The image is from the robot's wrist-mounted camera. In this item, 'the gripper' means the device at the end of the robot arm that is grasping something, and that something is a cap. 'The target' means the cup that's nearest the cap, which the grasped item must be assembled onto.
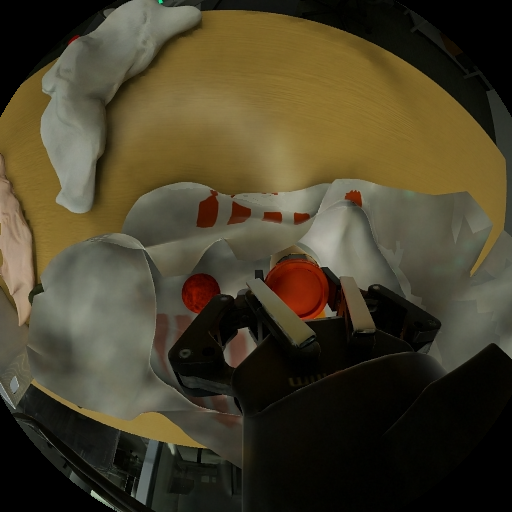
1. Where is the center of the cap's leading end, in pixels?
(295, 291)
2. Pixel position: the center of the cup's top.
(296, 277)
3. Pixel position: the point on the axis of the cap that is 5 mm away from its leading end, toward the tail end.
(297, 293)
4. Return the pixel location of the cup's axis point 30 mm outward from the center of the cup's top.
(307, 292)
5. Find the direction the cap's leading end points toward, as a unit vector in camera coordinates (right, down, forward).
[-0.04, -0.14, 0.99]
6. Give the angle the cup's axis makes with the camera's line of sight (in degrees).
27 degrees
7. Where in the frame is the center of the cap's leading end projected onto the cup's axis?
(304, 287)
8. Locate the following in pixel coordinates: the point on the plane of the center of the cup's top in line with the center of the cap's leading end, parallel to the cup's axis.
(289, 280)
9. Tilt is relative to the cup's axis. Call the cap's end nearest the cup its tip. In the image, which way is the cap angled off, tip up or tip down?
Tip down
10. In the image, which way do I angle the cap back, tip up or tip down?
Tip up
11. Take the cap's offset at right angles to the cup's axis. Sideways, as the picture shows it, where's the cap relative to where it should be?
Too far left
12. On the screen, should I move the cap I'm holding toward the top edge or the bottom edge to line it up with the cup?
top
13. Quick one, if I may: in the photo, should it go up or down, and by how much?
Up, 2.6 mm
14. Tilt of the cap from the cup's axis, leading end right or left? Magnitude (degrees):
Right, 2 degrees
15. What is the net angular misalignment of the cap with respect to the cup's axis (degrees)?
8 degrees
